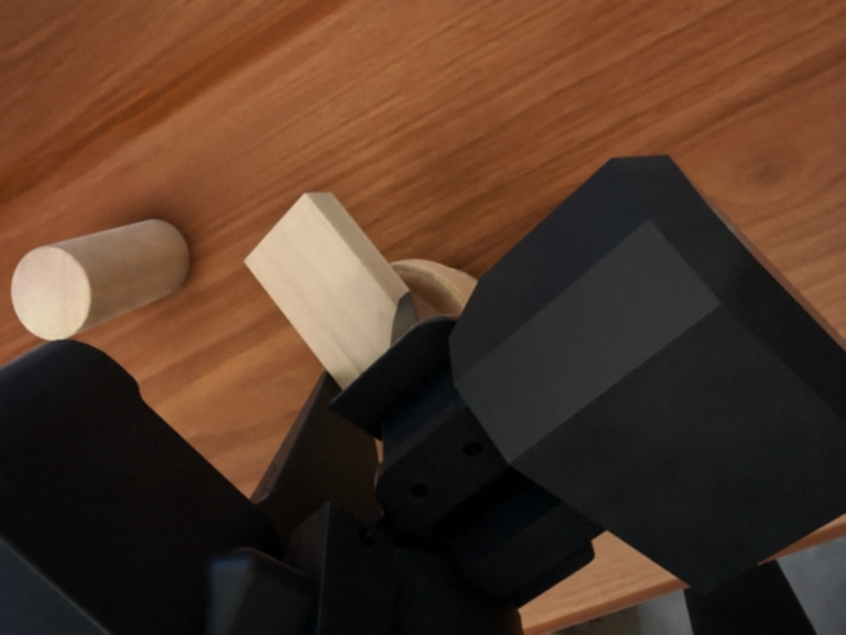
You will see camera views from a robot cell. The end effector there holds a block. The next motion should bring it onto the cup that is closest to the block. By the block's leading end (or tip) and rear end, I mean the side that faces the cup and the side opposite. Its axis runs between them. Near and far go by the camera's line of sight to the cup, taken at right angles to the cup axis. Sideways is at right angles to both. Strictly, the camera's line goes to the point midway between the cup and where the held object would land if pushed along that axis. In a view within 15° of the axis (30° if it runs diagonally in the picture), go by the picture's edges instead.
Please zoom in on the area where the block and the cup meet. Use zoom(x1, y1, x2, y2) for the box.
zoom(110, 70, 580, 540)
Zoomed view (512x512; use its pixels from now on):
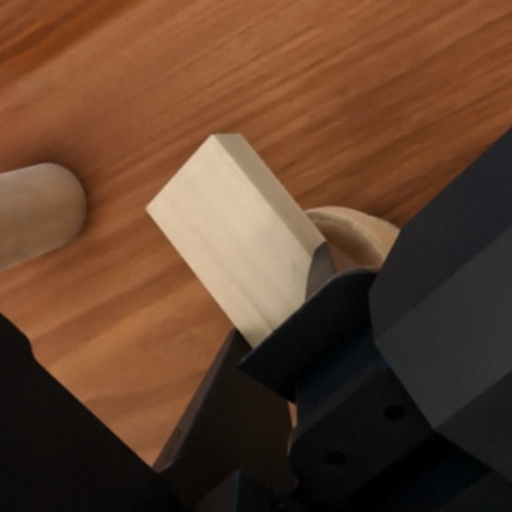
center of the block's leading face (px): [308, 296]
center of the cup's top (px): [315, 296]
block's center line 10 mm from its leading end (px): [291, 304]
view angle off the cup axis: 17.8°
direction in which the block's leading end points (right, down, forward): [0.40, -0.15, 0.90]
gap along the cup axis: 6.3 mm
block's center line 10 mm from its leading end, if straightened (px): [297, 301]
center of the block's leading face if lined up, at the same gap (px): [308, 299]
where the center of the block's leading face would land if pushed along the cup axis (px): [315, 294]
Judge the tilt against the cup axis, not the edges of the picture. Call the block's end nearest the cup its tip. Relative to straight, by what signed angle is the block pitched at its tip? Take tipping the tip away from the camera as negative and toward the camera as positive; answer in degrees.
+9.9°
